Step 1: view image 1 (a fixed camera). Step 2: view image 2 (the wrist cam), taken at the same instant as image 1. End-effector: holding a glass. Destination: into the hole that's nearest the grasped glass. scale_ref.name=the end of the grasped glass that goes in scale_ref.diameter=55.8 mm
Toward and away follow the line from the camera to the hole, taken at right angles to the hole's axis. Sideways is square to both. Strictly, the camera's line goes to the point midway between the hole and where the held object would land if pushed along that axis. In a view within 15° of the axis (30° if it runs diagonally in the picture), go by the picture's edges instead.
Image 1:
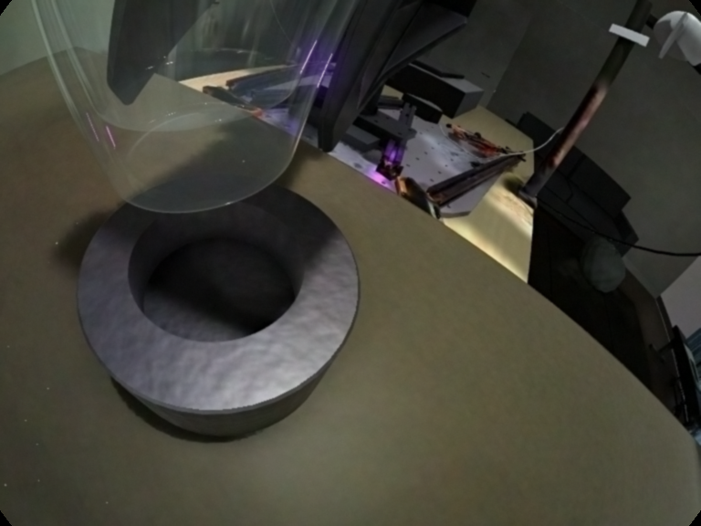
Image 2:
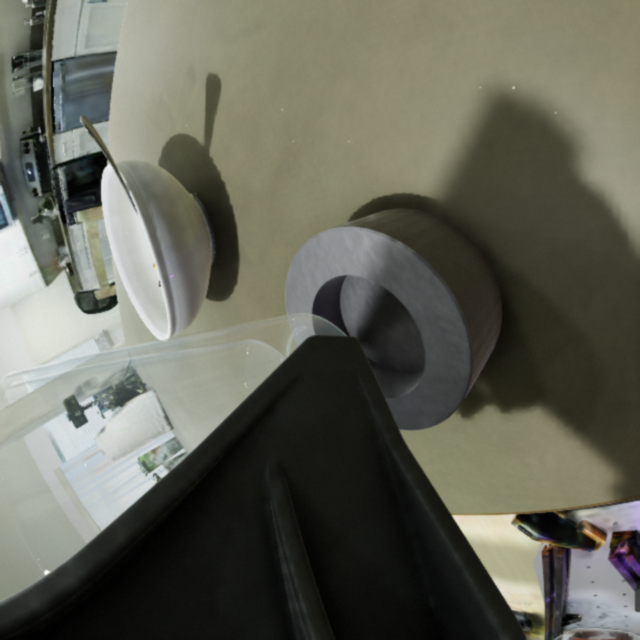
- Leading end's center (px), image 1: x=200, y=147
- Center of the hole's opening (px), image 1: x=215, y=257
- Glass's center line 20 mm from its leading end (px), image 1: x=196, y=74
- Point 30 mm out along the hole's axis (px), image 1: x=213, y=174
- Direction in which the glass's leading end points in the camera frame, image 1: [-0.24, 0.57, 0.79]
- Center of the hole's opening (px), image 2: x=362, y=341
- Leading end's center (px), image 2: x=325, y=384
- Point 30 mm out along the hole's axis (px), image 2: x=312, y=380
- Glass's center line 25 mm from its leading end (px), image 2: x=262, y=420
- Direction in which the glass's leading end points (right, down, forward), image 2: [0.74, -0.33, 0.59]
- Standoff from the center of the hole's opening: 32.5 mm
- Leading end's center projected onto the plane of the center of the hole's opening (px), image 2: x=381, y=338
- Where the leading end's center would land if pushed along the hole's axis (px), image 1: x=203, y=236
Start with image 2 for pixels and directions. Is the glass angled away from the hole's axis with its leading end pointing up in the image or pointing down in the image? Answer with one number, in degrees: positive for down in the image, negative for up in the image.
6.8
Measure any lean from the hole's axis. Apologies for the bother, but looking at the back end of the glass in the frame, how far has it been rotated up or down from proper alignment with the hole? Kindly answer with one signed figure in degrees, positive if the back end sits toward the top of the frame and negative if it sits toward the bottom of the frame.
+6.8°
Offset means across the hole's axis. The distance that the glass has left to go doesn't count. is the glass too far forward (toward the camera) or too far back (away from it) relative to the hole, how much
too far forward, 9.3 mm
